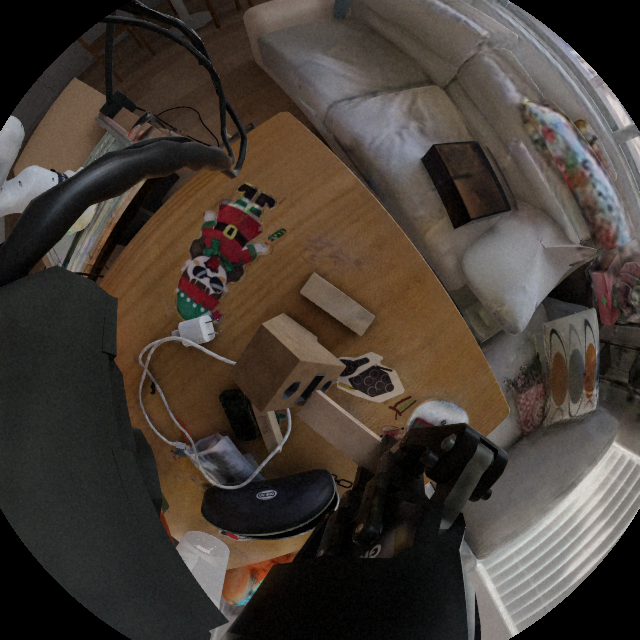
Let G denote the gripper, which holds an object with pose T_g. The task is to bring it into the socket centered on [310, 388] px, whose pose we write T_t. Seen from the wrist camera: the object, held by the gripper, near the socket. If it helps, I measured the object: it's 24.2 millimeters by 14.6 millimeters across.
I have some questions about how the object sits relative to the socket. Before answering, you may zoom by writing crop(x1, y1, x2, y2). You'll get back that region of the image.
crop(260, 320, 430, 490)
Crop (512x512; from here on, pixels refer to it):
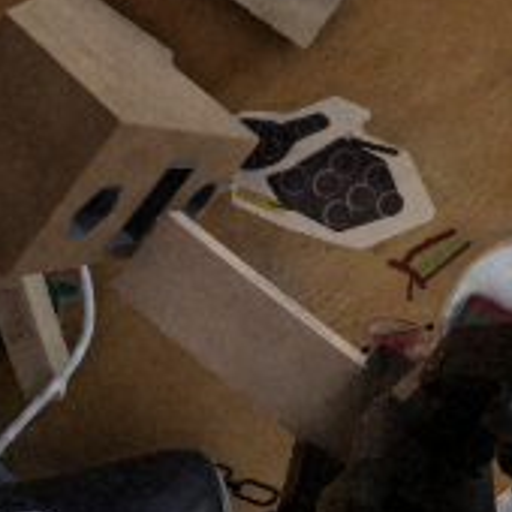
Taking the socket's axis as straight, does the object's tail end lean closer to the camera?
no
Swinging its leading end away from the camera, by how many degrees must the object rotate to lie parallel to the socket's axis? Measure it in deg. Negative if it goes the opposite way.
7
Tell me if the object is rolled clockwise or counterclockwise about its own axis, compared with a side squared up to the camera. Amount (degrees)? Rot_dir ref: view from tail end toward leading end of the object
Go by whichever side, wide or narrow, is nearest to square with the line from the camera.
12° counterclockwise
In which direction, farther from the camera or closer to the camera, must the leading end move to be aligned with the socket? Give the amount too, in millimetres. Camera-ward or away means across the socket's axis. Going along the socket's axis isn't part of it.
Hard to tell from this view: somewhere between 13.0 mm closer and 3.0 mm closer. I'd look again from closer, or from another side.
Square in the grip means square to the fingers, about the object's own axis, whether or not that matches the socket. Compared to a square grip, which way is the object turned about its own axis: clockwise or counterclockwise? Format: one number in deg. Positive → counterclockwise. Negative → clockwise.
-11
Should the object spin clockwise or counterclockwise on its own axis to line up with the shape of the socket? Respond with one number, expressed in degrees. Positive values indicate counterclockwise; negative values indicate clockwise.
8
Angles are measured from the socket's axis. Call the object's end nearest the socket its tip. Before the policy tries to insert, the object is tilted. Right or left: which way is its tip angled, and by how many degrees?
Left, 3 degrees
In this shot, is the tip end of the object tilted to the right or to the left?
It's tilted to the left.
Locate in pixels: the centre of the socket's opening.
(152, 207)
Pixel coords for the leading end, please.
(145, 247)
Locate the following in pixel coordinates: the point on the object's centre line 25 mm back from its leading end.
(220, 309)
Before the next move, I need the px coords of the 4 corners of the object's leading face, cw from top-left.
(167, 211), (180, 210), (124, 279), (107, 285)
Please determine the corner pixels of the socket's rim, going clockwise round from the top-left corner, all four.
(168, 168), (194, 168), (137, 242), (107, 247)
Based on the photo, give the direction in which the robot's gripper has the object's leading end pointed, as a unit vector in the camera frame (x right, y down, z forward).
[-0.76, -0.56, 0.33]
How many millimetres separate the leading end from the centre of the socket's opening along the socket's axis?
4.2 mm
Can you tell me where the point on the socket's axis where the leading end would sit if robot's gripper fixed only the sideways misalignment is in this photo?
(163, 218)
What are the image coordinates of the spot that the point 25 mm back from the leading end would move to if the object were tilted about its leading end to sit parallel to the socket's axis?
(215, 313)
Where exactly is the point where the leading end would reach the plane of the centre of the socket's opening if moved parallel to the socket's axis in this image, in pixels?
(133, 236)
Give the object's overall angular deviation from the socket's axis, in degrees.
7
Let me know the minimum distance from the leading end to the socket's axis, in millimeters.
10.4
